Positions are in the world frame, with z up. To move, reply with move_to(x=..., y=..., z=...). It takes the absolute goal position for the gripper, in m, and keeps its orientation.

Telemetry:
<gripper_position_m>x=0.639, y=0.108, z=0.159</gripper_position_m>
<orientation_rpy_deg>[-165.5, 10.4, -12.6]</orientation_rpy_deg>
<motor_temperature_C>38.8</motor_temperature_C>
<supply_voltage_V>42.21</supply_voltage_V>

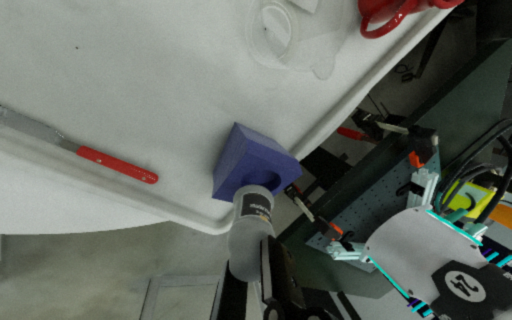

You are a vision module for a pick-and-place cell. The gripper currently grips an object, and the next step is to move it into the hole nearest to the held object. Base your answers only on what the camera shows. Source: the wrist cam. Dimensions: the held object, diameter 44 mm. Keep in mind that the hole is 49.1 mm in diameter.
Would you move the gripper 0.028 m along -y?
move_to(x=0.639, y=0.080, z=0.159)
